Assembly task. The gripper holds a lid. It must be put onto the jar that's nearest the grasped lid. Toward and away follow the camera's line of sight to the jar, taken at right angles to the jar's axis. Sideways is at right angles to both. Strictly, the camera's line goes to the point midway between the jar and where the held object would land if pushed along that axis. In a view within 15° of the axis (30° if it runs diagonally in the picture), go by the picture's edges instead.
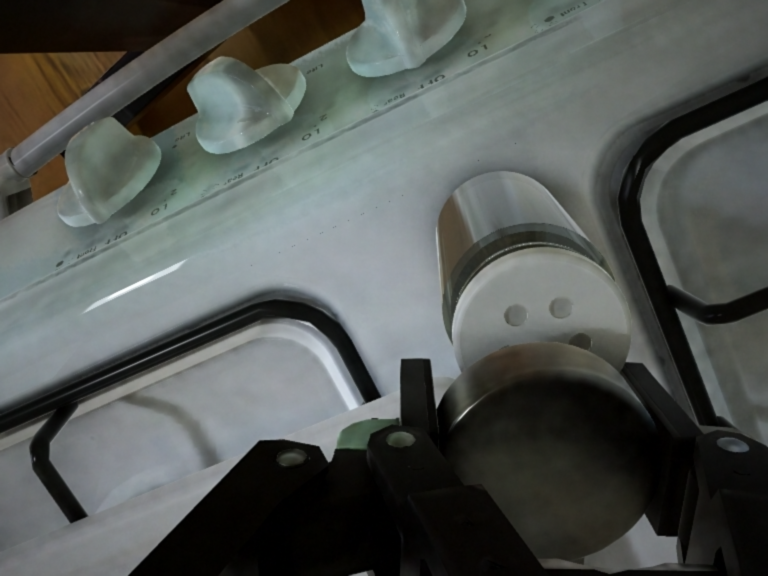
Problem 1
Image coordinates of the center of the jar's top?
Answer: [542, 339]
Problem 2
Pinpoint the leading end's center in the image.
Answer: [534, 435]
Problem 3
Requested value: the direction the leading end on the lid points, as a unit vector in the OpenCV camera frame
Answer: [0.00, -0.33, 0.94]
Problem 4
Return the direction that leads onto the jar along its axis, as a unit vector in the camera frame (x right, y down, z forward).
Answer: [0.05, -0.33, 0.94]
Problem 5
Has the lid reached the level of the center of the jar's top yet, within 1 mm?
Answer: no
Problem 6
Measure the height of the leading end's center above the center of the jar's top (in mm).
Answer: 13.7
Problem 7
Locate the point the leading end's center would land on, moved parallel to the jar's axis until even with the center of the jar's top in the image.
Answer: [525, 404]
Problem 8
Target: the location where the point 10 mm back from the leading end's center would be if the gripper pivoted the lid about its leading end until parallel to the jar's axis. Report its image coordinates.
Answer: [541, 462]
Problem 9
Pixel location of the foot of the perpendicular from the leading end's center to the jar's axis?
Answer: [553, 366]
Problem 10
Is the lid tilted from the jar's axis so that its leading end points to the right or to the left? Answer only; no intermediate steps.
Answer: left
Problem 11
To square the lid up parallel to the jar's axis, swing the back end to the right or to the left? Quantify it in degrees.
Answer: 3 degrees left
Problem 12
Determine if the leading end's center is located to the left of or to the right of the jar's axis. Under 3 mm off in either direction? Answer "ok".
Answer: left
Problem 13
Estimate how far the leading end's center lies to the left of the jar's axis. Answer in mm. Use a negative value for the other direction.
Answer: 8.1
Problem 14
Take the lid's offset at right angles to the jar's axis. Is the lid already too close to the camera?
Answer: No
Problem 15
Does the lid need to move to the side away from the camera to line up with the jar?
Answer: No
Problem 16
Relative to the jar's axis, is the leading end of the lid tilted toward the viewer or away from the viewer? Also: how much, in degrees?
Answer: 1 degree toward
